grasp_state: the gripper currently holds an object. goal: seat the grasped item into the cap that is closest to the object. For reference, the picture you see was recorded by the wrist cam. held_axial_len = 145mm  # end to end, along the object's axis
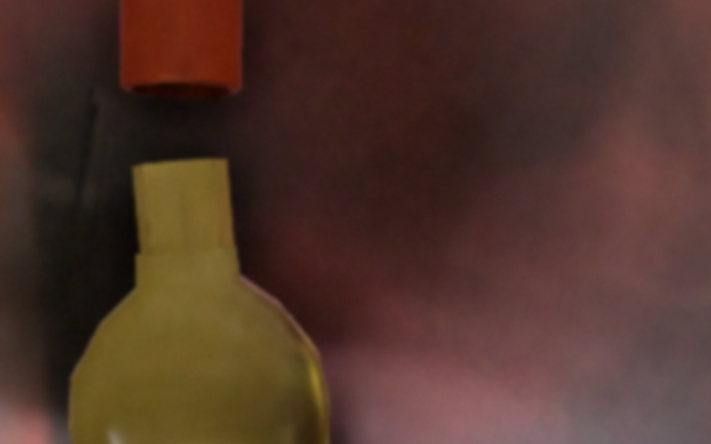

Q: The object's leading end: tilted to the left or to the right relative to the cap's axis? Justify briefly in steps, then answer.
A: Leading end at [179, 163]
30 mm back along its center line: [195, 339]
If it were straight, that would be at [178, 339]
The difference has a component of 16.3 px to the right
At about 5.86 px/mm, that's 16.3 / 5.86 = 2.8 mm
Its back end leans asin(2.8 / 30) = 5° that way, so its leading end points to the left
Answer: left
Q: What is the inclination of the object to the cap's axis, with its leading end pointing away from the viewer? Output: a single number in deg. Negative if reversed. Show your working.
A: If it were straight, the object would be seen about 87° from end-on
It's seen about 87° from end-on
Its back end leans 87 - 87 = 0°
Answer: 0
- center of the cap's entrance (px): [181, 90]
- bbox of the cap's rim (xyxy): [130, 82, 231, 97]
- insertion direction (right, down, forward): [0.01, -1.00, -0.07]
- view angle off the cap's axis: 82 degrees
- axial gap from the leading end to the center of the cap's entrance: 12.3 mm
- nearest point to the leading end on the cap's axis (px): [181, 163]
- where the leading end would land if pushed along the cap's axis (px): [179, 88]
